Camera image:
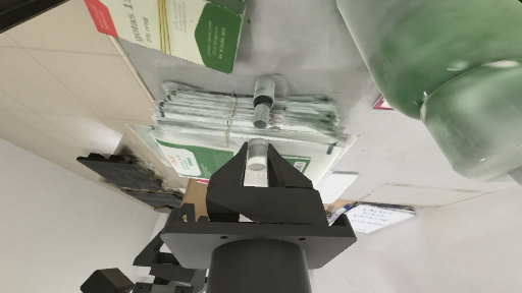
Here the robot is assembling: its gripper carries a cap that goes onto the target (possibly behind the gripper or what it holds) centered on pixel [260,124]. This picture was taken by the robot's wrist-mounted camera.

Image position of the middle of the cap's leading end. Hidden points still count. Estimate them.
(258, 142)
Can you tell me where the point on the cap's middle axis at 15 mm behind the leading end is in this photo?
(257, 154)
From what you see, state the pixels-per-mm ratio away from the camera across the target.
0.6
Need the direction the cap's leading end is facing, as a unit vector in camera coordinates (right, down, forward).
[0.04, -0.83, 0.55]
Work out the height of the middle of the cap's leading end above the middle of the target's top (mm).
19
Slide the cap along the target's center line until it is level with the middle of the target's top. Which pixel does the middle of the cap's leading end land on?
(259, 129)
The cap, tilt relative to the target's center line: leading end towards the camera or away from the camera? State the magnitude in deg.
0 deg
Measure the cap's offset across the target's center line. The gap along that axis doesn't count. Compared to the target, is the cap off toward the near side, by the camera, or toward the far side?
Toward the far side, 10 mm.
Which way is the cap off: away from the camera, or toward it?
away
